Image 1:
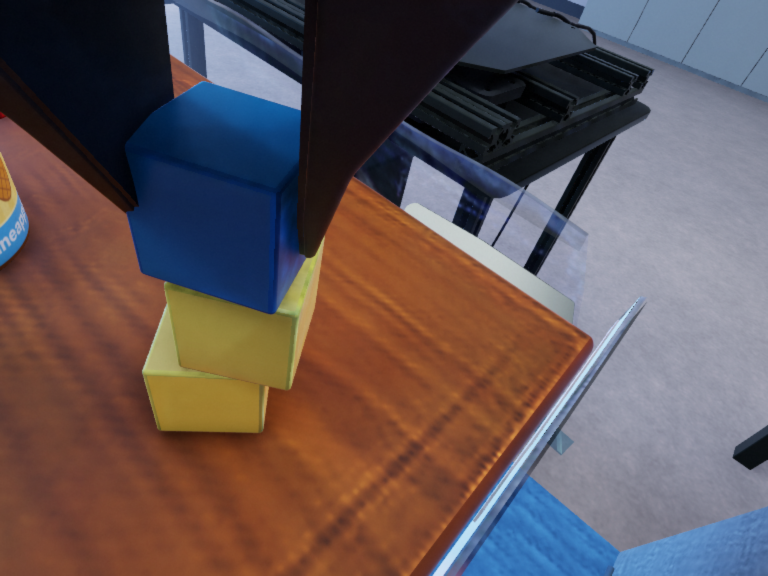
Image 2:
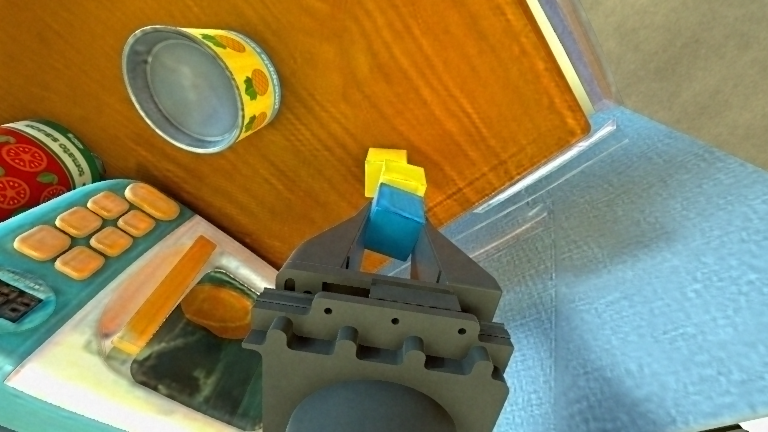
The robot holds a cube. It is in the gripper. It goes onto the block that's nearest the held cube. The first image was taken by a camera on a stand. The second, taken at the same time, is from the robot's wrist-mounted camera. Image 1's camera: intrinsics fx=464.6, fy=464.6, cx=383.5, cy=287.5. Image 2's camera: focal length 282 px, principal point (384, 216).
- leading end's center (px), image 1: (239, 251)
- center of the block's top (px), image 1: (252, 254)
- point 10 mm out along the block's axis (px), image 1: (252, 220)
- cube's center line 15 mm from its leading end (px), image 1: (237, 195)
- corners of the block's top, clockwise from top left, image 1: (214, 204), (326, 229), (298, 315), (159, 287)
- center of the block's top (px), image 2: (398, 202)
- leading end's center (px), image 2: (394, 208)
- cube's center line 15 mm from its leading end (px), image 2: (392, 221)
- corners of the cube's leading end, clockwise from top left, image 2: (380, 180), (424, 196), (406, 233), (365, 219)
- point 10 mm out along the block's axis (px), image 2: (397, 210)
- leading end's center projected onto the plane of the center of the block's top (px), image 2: (394, 205)
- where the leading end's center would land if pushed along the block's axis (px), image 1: (240, 262)

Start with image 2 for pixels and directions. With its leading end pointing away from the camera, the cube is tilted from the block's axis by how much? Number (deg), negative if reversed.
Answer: -1

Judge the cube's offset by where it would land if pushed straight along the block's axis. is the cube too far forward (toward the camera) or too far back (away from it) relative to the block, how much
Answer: too far back, 2.9 mm

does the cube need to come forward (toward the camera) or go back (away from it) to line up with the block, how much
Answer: forward, 2.9 mm

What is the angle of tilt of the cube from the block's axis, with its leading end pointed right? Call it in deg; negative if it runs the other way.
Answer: 0

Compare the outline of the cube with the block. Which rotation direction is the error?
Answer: Clockwise

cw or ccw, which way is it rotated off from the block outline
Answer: cw

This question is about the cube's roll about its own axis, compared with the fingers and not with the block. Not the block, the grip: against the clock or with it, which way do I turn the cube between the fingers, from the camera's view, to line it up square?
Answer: against

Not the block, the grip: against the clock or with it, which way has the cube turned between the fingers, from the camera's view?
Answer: with

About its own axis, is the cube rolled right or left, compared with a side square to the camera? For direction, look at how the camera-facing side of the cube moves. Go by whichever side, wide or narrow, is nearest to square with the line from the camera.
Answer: right
